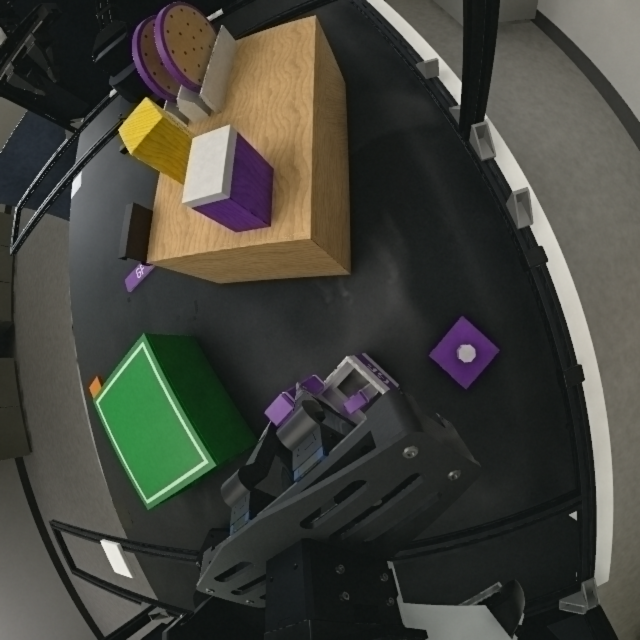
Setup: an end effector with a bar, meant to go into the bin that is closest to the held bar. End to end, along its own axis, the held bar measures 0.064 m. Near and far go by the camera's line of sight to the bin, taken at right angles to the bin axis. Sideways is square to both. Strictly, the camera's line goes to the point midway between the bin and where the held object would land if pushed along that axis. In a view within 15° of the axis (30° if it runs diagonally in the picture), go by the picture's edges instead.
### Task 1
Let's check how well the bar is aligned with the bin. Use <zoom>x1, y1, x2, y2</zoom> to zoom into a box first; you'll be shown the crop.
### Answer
<zoom>240, 290, 430, 480</zoom>
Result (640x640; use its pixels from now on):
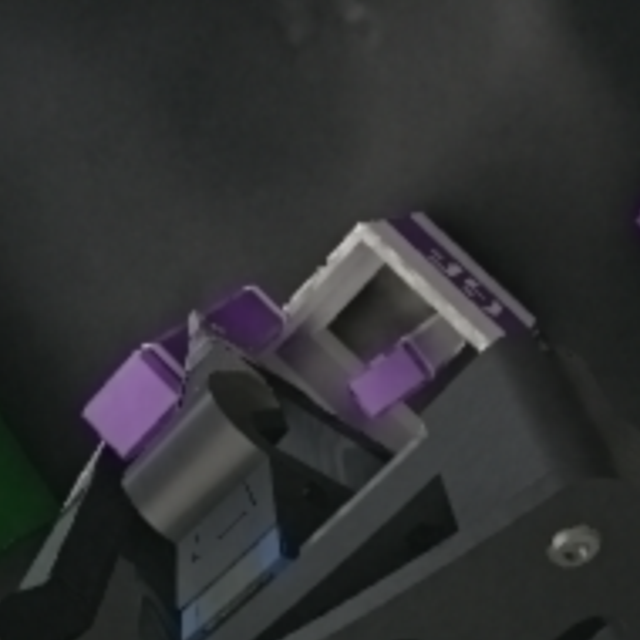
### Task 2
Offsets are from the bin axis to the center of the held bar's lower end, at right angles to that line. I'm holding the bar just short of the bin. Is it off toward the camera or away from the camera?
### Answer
It's off away from the camera.
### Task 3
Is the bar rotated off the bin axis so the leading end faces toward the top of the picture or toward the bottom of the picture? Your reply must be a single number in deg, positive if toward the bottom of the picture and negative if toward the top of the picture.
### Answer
-5
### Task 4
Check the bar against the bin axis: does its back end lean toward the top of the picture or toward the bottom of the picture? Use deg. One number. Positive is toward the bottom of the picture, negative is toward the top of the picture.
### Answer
5
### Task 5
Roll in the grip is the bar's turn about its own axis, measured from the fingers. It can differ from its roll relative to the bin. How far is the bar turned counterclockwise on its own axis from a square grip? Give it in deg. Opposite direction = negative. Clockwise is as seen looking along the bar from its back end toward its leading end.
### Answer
-1
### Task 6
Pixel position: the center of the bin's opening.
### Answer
[366, 367]
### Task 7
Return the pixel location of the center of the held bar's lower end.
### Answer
[248, 328]
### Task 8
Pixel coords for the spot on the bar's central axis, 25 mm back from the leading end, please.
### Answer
[209, 354]
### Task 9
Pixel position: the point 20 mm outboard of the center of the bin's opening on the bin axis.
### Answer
[345, 382]
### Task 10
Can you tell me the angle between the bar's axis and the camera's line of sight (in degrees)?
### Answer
24
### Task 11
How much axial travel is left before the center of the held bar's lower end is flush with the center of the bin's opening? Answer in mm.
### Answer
Can't tell exactly at this size: roughly 3 to 31 mm. A closer look would help.
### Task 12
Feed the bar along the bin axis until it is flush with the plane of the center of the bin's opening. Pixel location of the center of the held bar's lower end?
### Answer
[268, 320]
